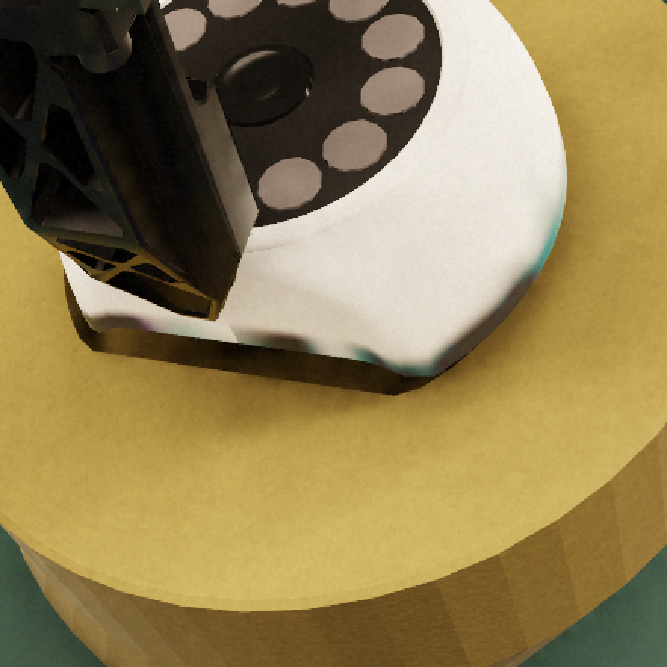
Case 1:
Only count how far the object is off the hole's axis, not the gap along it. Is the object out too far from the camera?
No
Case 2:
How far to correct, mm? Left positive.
2 mm
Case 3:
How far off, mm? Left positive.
-2 mm
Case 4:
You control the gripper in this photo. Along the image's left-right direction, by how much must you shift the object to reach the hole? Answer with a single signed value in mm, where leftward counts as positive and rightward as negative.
+2 mm
